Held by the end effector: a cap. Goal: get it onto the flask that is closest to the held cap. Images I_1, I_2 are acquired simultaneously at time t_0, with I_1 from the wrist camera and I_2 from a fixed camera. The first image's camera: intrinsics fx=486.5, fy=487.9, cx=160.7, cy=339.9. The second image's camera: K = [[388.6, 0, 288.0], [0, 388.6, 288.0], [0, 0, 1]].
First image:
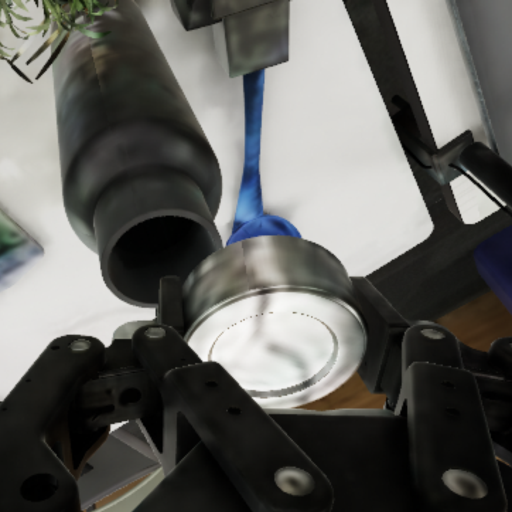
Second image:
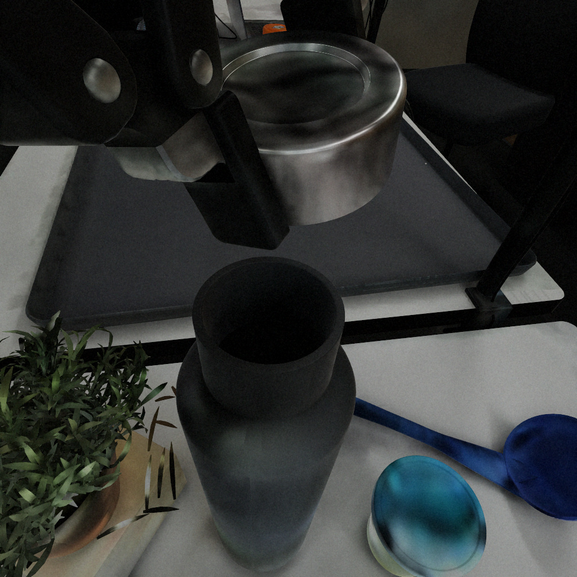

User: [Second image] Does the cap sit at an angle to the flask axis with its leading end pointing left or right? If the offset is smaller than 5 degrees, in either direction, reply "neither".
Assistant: Right
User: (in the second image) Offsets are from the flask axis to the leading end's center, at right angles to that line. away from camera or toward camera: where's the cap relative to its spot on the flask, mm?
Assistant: away from camera, 27 mm
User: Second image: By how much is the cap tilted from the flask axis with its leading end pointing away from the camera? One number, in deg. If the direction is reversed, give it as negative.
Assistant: 9
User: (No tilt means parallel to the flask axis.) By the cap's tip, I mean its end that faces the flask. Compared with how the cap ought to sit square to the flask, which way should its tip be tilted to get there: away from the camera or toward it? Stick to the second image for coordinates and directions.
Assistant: Toward it
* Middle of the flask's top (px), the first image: [162, 263]
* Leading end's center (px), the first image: [262, 305]
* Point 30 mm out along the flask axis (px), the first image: [178, 318]
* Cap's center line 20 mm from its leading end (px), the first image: [270, 350]
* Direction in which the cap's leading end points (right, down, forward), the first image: [0.01, -0.73, 0.69]
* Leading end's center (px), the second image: [295, 157]
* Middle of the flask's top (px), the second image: [269, 306]
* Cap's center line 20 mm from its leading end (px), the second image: [292, 91]
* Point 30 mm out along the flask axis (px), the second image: [271, 231]
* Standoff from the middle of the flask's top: 37 mm
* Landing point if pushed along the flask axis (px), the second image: [289, 251]
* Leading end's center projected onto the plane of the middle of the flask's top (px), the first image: [231, 239]
